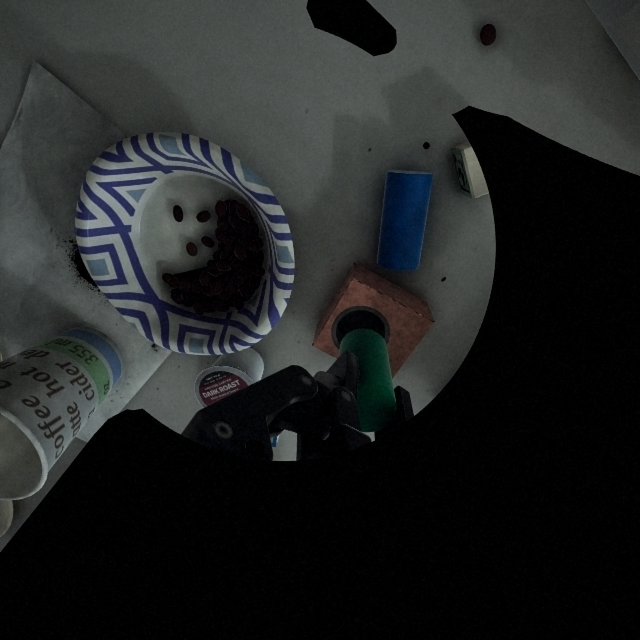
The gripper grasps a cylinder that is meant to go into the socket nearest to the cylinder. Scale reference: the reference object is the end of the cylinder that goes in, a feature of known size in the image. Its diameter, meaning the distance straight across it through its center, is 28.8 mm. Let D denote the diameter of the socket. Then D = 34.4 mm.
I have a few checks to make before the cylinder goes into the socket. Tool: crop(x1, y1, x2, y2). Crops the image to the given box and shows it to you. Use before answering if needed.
crop(270, 220, 480, 430)
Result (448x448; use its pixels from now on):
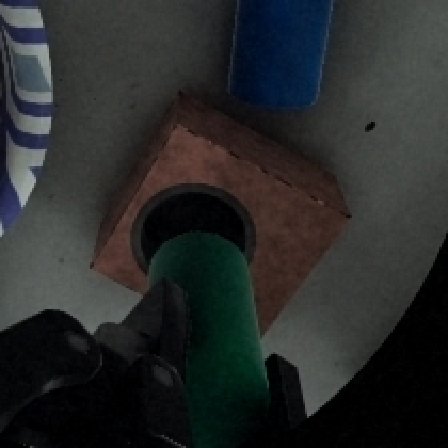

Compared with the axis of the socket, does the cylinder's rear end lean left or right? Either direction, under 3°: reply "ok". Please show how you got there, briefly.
Leading end at (198, 276)
50 mm back along its center line: (202, 376)
If it were straight, that would be at (198, 381)
The difference has a component of 3.5 px right
At about 4.34 px/mm, that's 3.5 / 4.34 = 0.8 mm
Its rear end leans asin(0.8 / 50) = 1° that way, so its leading end points left
=> ok

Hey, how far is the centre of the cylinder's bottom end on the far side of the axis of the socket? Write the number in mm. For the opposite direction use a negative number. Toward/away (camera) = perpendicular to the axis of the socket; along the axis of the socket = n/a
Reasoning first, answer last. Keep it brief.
Leading end at (198, 276), socket at (192, 240)
Gap along the axis ≈ 33.3 mm
Pushed straight in, it lands at (198, 226)
Its miss has a component of 14.6 px to the near side
Scale that way ≈ 2.77 px/mm
Offset = 14.6 / 2.77 = 5.3 mm
=> -5.3

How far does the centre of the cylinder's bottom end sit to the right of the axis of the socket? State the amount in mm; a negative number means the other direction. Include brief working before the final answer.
Leading end at (198, 276), socket at (192, 240)
Gap along the axis ≈ 33.3 mm
Pushed straight in, it lands at (198, 226)
Its miss has a component of 5.5 px right
Scale that way ≈ 3.1 px/mm
Offset = 5.5 / 3.1 = 1.8 mm
=> 1.8

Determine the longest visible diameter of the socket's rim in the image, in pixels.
106

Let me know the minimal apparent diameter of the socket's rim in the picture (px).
94

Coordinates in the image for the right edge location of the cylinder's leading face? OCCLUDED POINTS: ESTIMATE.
(249, 276)

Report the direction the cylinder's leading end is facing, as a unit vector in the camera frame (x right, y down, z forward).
[0.08, -0.40, 0.91]

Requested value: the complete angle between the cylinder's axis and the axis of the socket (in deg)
2
